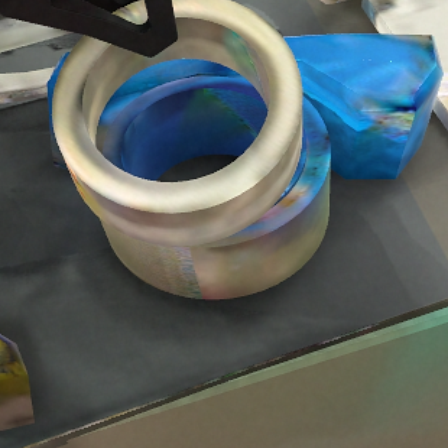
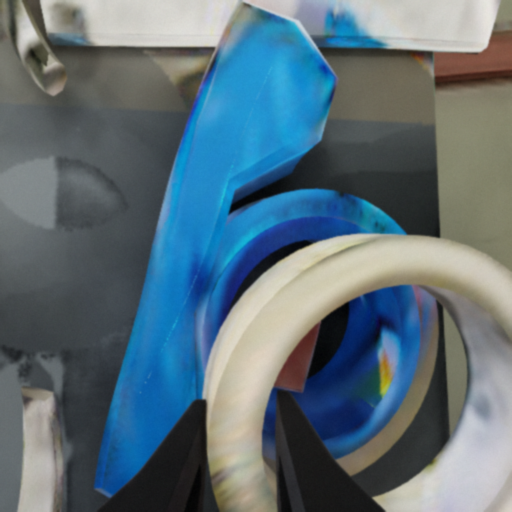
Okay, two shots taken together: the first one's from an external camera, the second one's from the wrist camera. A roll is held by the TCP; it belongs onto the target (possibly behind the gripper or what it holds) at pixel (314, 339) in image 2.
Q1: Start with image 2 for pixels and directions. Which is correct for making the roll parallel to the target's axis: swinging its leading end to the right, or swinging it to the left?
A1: right
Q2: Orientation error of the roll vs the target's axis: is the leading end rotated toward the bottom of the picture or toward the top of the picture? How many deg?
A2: up, 5.2°
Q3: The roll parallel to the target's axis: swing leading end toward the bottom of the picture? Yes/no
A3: yes
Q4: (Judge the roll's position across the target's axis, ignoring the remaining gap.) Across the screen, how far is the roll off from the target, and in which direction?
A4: 9 mm to the right
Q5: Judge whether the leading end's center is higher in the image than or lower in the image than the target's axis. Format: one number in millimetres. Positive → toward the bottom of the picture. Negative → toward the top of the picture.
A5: 11
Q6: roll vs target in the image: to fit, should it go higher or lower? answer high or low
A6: high
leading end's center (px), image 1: (182, 134)
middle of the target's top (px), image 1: (204, 145)
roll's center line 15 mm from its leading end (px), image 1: (178, 114)
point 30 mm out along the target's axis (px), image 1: (201, 100)
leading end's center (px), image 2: (363, 389)
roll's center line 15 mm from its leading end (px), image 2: (389, 410)
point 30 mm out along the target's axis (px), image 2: (343, 359)
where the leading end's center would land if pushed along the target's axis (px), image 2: (337, 369)
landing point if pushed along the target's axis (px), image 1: (185, 167)
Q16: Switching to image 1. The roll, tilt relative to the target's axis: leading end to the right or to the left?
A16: right
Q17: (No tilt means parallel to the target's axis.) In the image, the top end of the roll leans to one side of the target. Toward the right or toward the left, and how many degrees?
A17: Toward the left, 3.8°
